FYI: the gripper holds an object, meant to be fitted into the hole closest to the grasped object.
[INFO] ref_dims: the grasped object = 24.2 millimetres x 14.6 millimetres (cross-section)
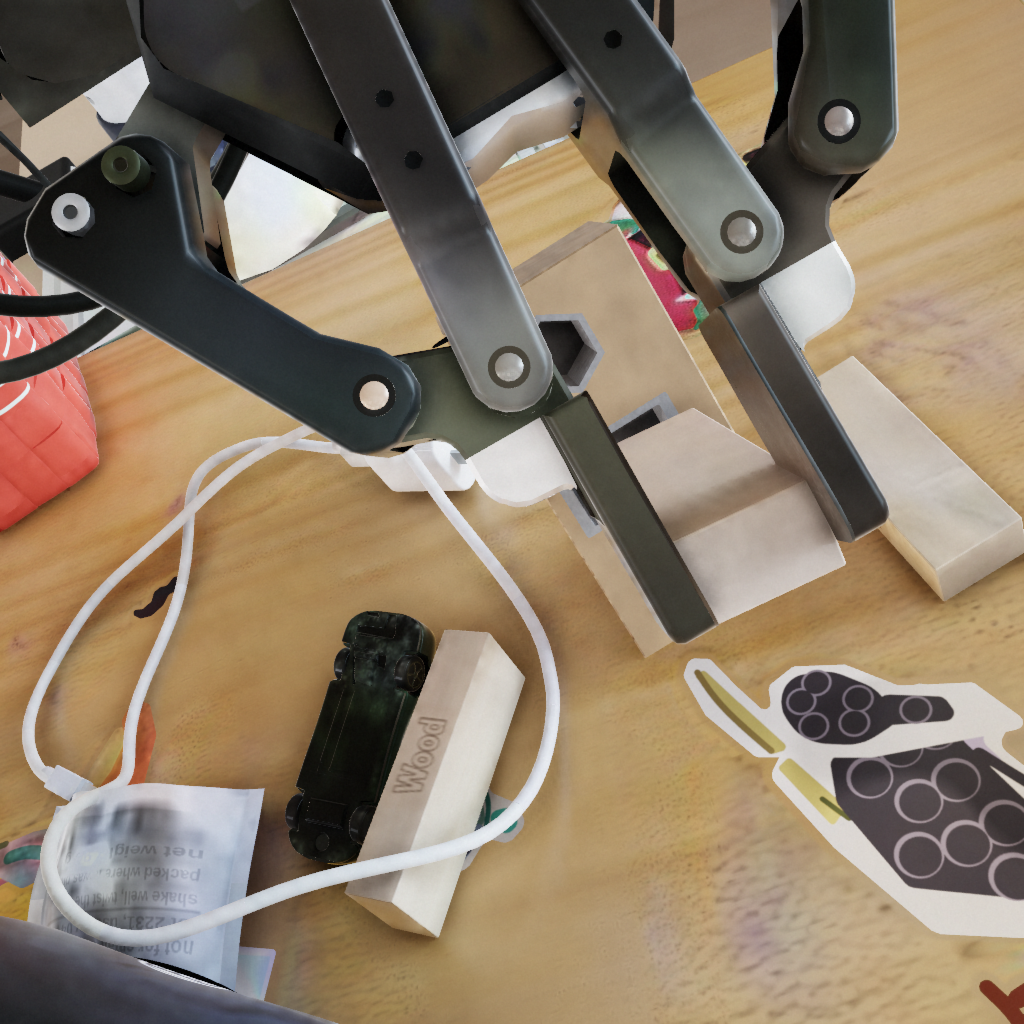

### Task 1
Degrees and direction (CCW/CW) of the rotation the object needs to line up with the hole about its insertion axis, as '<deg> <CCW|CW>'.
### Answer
7 CCW
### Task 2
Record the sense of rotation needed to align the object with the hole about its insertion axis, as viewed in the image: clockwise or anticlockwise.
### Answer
anticlockwise
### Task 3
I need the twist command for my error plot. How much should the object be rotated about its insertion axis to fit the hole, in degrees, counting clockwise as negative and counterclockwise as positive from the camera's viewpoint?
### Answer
7°
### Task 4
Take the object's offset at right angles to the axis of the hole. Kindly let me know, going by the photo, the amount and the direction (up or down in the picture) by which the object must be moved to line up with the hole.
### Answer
Down, 3.6 mm
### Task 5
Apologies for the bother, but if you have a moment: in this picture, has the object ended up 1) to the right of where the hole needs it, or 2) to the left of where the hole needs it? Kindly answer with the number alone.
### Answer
1
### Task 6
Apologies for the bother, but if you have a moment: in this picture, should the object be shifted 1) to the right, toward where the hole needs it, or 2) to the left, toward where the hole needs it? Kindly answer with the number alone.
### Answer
2
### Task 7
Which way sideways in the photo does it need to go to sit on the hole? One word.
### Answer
left
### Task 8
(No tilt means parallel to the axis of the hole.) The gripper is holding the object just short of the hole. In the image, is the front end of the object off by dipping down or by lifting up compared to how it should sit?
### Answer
down
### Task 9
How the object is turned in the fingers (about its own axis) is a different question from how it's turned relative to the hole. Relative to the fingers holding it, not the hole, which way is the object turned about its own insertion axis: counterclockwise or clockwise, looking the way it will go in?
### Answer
Clockwise
